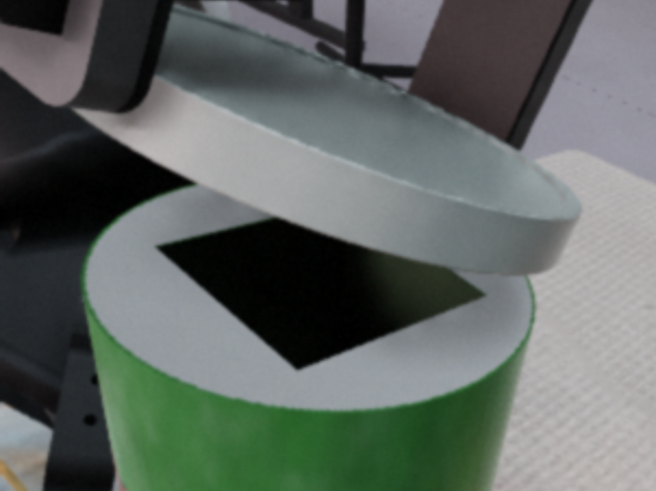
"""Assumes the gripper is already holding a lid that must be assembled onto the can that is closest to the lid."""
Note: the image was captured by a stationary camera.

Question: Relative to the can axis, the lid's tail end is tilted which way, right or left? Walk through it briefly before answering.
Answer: Bottom at [332, 157]
10 mm back along its center line: [355, 86]
If it were straight, that would be at [334, 85]
The difference has a component of 20.5 px right
At about 7.87 px/mm, that's 20.5 / 7.87 = 2.6 mm
Its tail end leans asin(2.6 / 10) = 15° that way, so its bottom points left
Final answer: right

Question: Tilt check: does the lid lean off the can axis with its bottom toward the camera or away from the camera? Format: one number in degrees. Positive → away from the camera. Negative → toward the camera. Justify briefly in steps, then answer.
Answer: If it were straight, the lid would be seen about 66° from end-on
It's seen about 77° from end-on
Its tail end leans 77 - 66 = 11° away from the camera, so its bottom points toward the camera
Final answer: -11

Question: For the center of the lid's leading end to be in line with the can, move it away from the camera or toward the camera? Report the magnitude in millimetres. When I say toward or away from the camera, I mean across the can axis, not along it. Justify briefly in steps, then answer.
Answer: Bottom at [332, 157], can at [326, 269]
Gap along the axis ≈ 18.9 mm
Pushed straight on, it lands at [329, 274]
Its miss has a component of 4.6 px toward the camera
Scale that way ≈ 3.47 px/mm
Offset = 4.6 / 3.47 = 1.3 mm
Final answer: away, 1.3 mm

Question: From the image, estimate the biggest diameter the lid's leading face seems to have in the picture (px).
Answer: 556 px

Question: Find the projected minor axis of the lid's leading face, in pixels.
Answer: 120 px

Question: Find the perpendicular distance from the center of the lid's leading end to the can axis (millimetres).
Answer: 1.4 mm
